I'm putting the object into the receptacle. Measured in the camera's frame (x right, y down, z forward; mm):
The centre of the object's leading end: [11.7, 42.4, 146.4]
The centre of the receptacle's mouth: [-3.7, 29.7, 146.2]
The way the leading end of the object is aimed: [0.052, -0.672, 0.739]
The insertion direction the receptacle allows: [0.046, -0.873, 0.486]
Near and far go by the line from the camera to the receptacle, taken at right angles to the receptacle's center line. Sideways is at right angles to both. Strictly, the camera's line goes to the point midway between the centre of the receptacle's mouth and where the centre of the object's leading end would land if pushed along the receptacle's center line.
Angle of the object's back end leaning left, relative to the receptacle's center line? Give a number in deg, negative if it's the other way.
0

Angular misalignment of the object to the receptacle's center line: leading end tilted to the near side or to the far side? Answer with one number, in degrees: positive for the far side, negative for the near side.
19

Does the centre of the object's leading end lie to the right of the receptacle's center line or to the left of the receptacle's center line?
right

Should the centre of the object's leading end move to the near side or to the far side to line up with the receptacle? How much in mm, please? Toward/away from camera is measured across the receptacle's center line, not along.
near side, 7 mm
